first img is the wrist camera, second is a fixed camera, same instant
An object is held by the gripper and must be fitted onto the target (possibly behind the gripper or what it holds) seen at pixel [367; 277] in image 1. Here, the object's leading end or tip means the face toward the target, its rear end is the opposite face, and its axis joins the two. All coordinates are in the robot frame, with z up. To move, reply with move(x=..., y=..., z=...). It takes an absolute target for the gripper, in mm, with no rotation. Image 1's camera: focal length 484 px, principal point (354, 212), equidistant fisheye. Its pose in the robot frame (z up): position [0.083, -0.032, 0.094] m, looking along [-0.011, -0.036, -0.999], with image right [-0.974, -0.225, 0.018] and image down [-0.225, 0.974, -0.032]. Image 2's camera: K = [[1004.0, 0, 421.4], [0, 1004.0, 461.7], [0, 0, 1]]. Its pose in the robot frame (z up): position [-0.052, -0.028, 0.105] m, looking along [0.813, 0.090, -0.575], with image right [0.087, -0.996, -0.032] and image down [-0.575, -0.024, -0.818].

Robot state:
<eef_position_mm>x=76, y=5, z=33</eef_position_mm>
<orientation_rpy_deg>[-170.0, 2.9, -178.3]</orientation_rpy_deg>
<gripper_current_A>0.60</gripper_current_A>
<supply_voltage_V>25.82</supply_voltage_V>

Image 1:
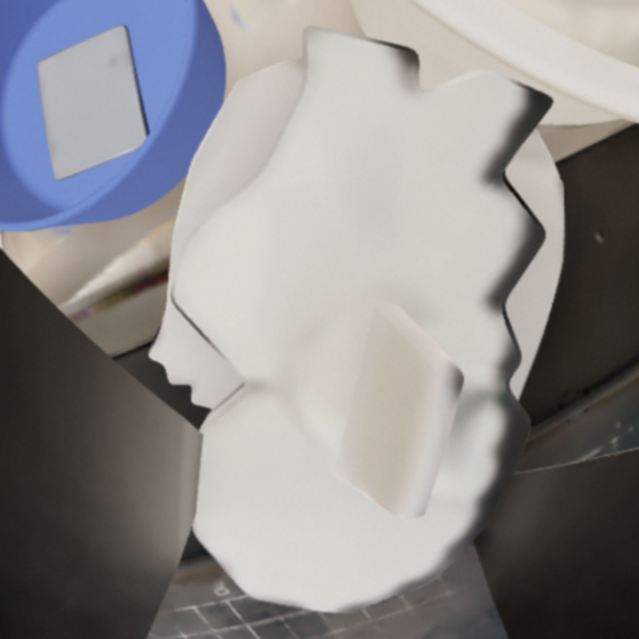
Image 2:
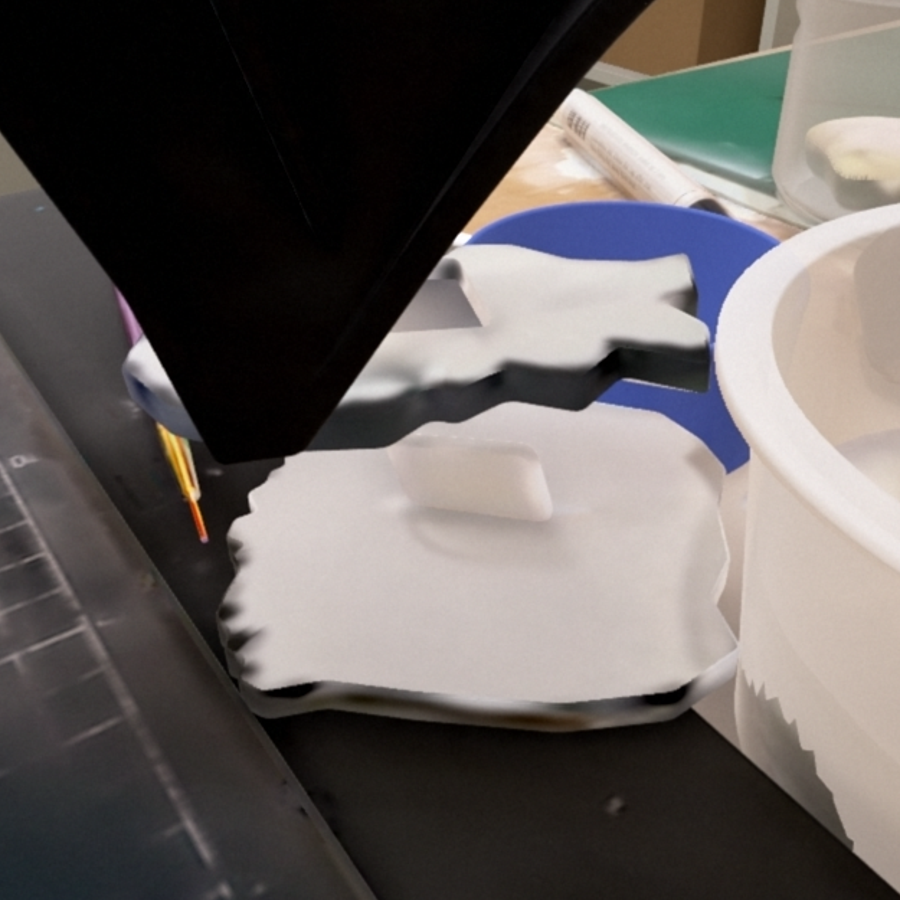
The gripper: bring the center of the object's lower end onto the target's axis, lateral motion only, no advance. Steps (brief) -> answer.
Now at x=76, y=5, z=33
Move by x=0, y=-10, z=0
x: 76 + 0 = 76
y: 5 - 10 = -5
z: 33 + 0 = 33
=> move(x=76, y=-5, z=33)
